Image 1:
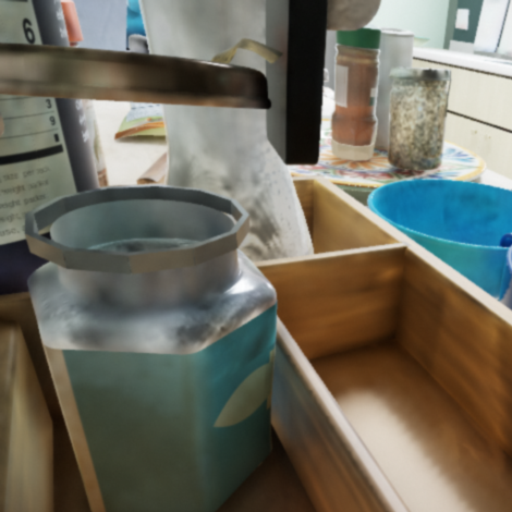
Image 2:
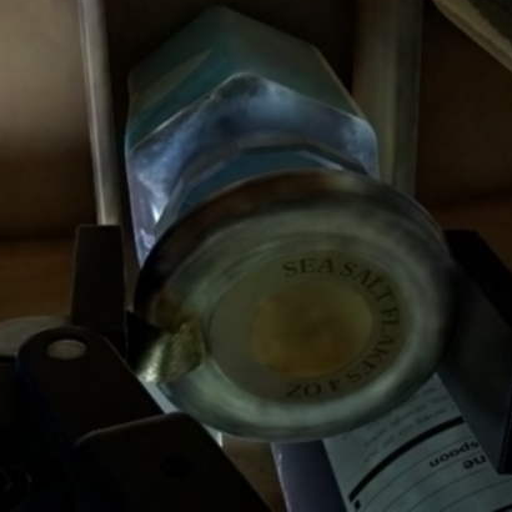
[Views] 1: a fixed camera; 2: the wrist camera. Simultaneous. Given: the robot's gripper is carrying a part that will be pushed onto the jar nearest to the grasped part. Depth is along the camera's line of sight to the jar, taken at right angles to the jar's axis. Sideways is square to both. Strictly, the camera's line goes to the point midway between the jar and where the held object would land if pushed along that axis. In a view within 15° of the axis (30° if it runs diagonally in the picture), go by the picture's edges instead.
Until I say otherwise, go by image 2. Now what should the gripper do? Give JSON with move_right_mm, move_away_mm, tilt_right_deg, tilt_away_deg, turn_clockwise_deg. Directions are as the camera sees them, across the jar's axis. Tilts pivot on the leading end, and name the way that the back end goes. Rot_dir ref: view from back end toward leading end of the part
{"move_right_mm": -0.1, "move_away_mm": 5.3, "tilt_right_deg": 4, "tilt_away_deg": -8, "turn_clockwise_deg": 0}
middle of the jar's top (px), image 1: [144, 214]
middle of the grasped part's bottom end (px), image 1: [136, 101]
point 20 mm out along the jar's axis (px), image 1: [128, 119]
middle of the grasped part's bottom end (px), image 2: [294, 302]
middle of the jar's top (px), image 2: [276, 256]
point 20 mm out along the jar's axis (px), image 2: [298, 314]
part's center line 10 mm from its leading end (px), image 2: [305, 346]
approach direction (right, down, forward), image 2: [-0.09, -0.38, 0.92]
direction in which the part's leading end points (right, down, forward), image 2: [-0.07, -0.52, 0.85]
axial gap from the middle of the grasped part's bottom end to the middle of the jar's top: 24.4 mm
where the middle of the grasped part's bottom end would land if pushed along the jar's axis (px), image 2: [267, 231]
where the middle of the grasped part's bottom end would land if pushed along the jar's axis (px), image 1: [155, 221]
